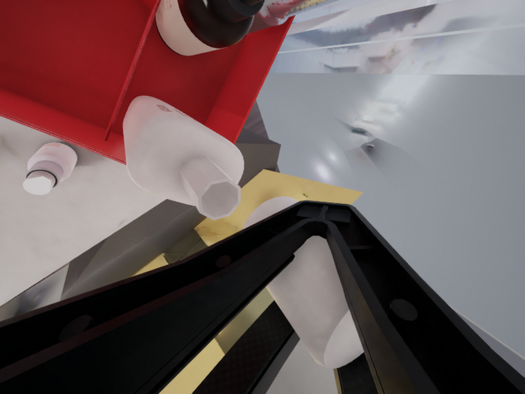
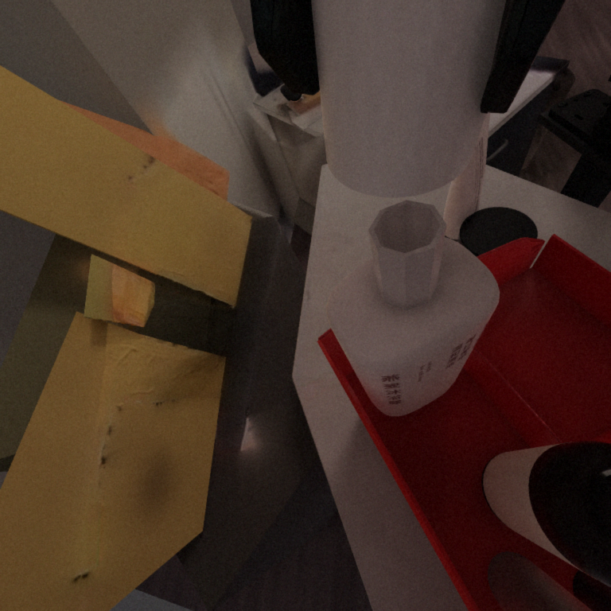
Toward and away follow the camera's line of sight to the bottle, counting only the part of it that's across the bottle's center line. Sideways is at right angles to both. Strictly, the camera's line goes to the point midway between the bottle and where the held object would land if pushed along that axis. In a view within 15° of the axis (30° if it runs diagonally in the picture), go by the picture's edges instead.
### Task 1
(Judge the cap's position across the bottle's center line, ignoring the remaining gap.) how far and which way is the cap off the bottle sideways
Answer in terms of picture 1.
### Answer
7 mm right
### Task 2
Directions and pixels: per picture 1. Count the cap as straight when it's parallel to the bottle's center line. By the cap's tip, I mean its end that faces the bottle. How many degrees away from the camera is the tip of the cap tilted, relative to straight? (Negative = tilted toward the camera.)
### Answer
7°
